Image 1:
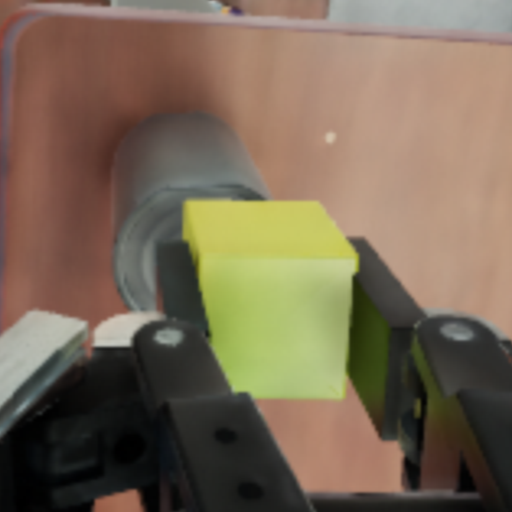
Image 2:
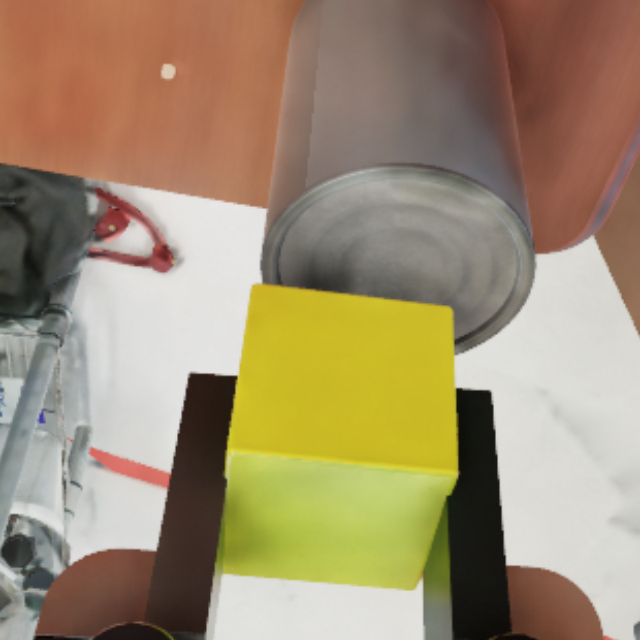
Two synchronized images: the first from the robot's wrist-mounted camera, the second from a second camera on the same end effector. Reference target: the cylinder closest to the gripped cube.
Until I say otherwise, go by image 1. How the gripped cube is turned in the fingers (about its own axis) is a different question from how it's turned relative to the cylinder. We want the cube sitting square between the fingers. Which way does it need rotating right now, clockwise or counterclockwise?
It needs rotating counterclockwise, by 2°.

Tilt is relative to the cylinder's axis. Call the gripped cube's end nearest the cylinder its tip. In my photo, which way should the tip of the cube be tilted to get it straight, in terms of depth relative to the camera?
Toward the camera

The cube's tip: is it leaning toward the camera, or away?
away

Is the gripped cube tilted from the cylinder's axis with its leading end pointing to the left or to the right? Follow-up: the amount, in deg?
left, 1 degree

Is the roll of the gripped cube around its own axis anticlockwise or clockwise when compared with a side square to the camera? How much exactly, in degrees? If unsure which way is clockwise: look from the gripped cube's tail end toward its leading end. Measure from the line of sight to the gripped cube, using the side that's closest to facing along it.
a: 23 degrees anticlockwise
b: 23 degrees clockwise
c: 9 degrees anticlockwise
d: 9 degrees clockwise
b

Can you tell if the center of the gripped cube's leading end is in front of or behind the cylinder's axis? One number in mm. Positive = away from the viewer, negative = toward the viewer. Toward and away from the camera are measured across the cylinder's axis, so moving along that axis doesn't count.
-4
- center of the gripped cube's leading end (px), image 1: [247, 264]
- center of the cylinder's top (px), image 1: [203, 263]
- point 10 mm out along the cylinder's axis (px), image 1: [207, 282]
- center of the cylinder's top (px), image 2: [398, 271]
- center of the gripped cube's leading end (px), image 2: [340, 359]
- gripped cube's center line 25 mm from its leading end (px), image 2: [331, 503]
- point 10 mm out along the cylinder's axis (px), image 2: [398, 318]
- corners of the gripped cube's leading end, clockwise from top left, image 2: [251, 279], [454, 304], [416, 428], [237, 409]
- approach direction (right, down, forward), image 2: [-0.01, -0.68, 0.73]
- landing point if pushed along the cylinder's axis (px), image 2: [343, 295]
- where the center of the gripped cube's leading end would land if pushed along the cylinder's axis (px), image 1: [237, 238]

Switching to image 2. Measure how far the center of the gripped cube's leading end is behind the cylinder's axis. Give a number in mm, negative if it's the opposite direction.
+5

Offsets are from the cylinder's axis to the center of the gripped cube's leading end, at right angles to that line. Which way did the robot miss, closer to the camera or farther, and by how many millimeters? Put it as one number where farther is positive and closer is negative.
+5 mm
